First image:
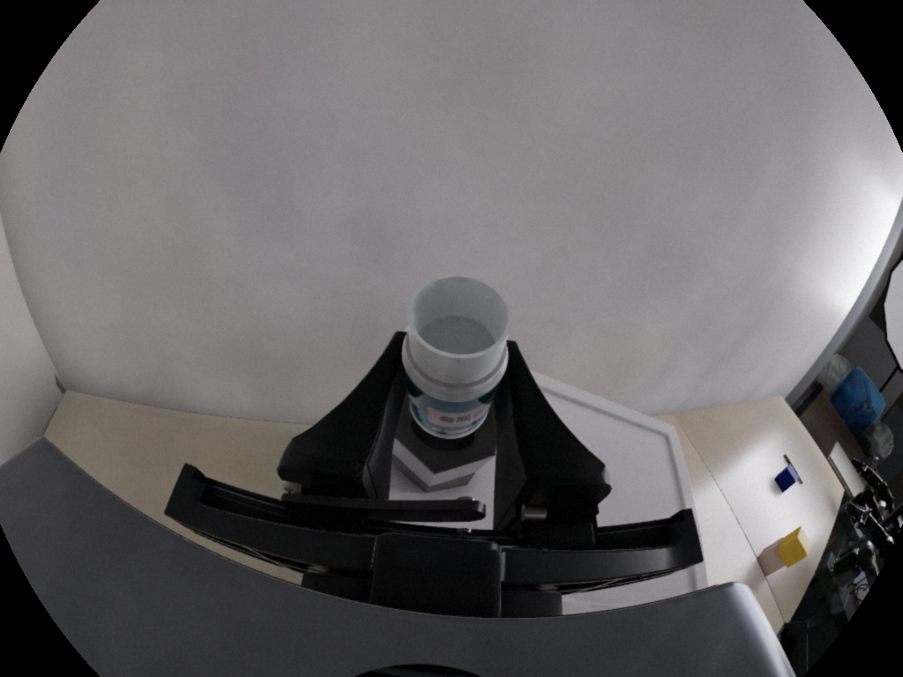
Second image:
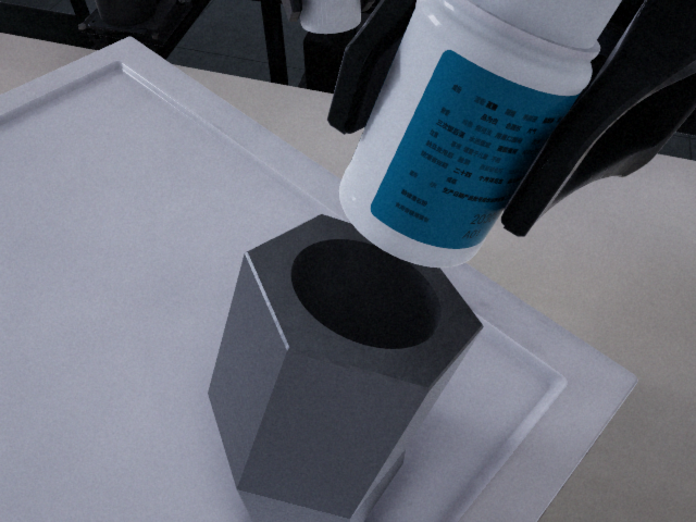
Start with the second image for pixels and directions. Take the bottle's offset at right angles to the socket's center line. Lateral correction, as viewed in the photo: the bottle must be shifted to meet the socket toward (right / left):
Left
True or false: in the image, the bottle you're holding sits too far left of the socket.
False
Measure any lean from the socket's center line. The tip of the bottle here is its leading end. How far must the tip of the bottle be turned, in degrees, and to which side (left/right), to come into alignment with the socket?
3.0 degrees, right
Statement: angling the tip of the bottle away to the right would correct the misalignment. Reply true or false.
true
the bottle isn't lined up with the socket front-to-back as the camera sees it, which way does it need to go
forward, toward the camera
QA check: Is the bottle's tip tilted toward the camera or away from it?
The tip is tilted 1.8° away from the camera.
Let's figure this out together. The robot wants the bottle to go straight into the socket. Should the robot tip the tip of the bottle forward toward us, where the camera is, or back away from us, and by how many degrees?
Forward toward us, 1.8 degrees.
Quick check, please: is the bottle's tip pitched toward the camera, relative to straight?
No
